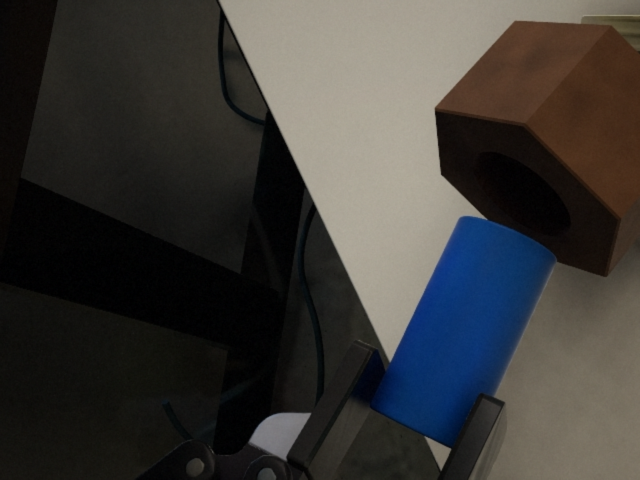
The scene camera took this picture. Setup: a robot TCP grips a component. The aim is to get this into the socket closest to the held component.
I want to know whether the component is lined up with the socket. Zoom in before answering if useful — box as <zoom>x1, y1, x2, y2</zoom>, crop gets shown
<zoom>250, 90, 640, 480</zoom>
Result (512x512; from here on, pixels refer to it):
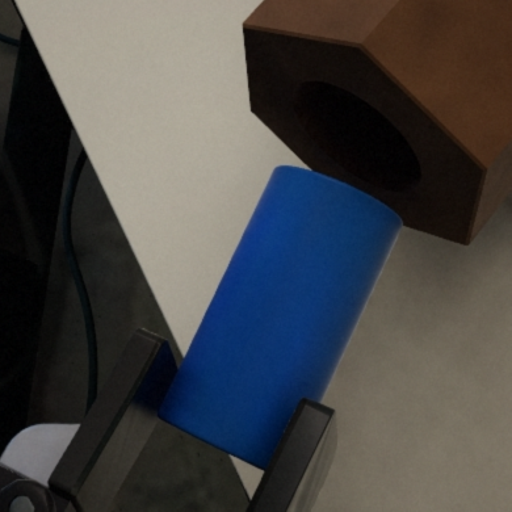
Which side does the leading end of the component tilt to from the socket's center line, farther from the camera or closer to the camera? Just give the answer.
closer
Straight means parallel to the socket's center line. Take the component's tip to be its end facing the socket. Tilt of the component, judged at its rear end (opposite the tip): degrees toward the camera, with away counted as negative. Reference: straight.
-10.1°
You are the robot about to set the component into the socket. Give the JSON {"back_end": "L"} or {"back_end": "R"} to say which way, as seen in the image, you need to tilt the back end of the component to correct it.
{"back_end": "L"}
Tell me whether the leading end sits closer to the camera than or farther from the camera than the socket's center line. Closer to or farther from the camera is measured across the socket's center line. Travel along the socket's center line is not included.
farther
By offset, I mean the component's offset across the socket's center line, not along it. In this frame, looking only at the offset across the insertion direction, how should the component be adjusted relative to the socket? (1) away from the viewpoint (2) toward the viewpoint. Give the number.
2
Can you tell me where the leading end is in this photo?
[338, 195]
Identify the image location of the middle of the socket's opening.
[354, 137]
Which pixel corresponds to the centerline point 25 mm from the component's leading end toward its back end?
[289, 300]
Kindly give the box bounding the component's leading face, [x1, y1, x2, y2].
[275, 164, 404, 226]
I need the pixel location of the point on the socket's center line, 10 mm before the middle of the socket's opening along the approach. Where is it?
[326, 171]
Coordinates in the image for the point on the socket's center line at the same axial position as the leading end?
[329, 167]
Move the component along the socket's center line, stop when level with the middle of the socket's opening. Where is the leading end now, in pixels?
[363, 166]
